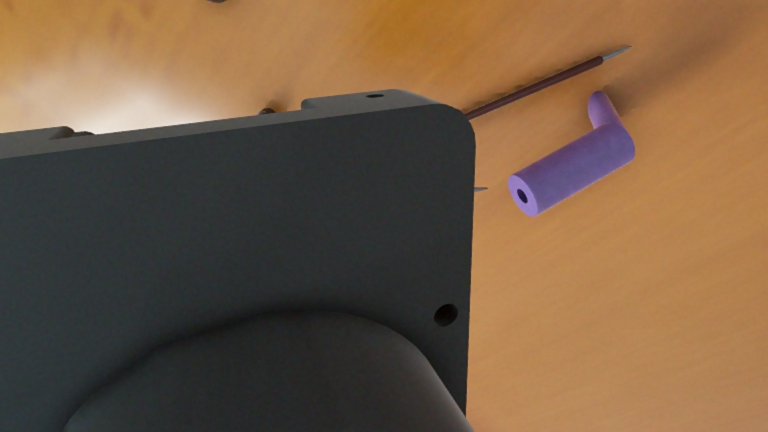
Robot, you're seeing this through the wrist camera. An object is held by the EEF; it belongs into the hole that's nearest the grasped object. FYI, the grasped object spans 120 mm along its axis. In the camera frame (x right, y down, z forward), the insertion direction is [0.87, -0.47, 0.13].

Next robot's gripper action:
Swing the object's back end 21° toward the bottom of the picture and 6° away from the viewer, pivoting on its leading end. Move the object 8.5 mm toward the bottom of the picture and 5.7 mm toward the viewer. Then slide it straight in.
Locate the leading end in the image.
(488, 188)
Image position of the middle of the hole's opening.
(522, 196)
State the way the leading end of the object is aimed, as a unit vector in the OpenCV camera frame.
[0.98, -0.12, 0.19]
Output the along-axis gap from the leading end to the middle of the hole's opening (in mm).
7.4
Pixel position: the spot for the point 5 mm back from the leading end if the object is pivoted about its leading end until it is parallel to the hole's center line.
(477, 194)
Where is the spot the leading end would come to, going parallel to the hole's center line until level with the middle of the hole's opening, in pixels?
(505, 179)
